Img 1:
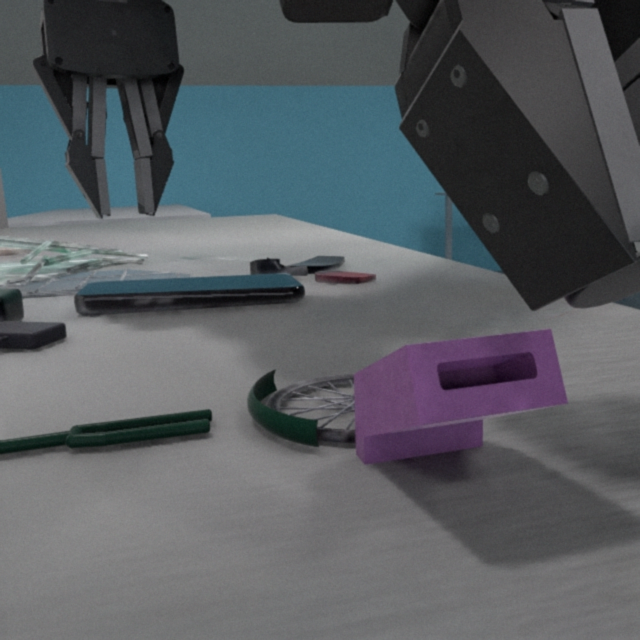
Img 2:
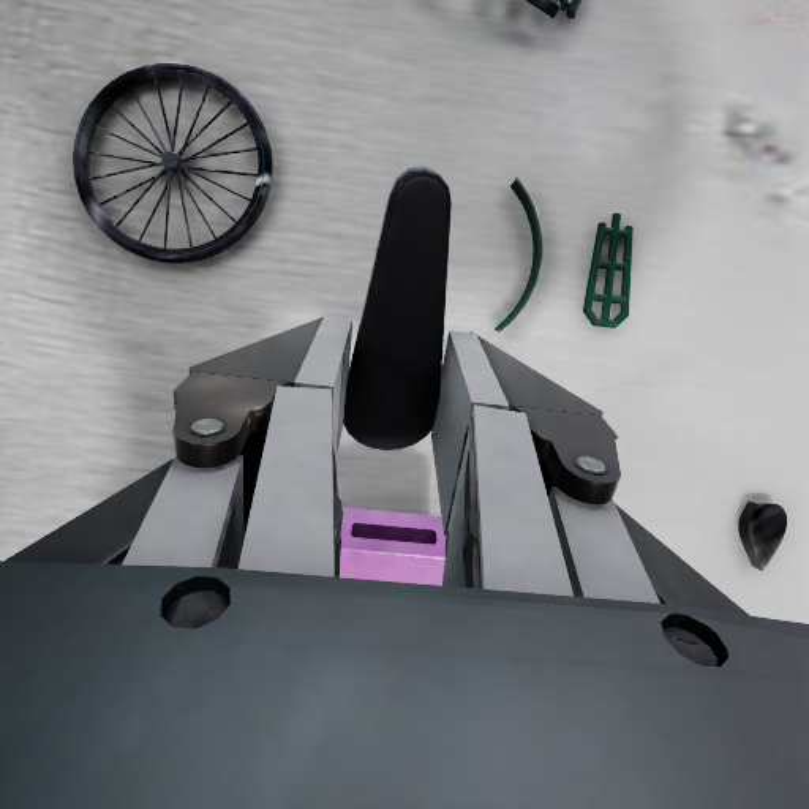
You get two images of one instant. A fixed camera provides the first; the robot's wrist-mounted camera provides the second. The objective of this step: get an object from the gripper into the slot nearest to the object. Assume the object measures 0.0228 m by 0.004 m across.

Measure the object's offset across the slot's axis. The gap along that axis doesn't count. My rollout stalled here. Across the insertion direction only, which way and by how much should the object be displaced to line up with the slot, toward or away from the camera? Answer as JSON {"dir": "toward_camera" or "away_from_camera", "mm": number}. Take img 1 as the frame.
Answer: {"dir": "toward_camera", "mm": 7}
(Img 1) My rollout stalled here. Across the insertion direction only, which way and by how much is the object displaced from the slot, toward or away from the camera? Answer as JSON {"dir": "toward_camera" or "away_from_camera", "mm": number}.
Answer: {"dir": "away_from_camera", "mm": 7}
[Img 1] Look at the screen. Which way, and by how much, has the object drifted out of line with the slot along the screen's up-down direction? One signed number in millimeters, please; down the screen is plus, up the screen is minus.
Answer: -6 mm
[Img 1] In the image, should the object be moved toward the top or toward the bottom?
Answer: Bottom
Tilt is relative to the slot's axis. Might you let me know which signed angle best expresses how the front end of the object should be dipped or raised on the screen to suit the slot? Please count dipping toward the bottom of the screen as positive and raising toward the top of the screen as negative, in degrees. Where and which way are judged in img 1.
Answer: -12°
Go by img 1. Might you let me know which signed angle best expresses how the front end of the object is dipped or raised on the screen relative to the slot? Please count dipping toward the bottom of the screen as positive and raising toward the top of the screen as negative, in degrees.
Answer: +12°
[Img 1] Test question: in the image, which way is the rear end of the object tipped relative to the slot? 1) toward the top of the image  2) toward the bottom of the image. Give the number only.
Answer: 1
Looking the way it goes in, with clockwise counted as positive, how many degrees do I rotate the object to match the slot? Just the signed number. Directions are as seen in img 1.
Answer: +6
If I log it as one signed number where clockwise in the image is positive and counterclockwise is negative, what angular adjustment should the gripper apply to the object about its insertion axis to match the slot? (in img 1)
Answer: 6°
